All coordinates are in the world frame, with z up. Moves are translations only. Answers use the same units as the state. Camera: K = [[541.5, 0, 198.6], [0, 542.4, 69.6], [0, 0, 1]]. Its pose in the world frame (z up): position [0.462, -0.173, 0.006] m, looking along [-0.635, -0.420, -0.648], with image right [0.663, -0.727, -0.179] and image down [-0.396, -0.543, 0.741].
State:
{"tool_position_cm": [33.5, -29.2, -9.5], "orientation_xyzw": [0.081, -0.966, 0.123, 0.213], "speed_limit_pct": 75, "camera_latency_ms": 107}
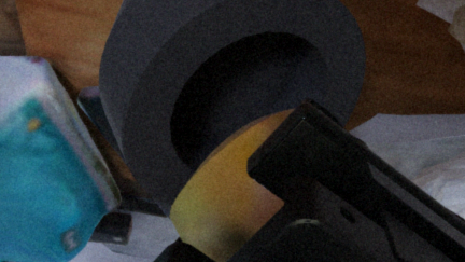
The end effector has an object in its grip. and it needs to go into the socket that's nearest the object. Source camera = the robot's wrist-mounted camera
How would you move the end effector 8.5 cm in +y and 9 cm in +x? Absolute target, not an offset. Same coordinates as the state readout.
[42.5, -20.7, -9.5]
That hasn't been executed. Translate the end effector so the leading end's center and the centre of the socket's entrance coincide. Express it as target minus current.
[0.9, 0.2, -1.8]
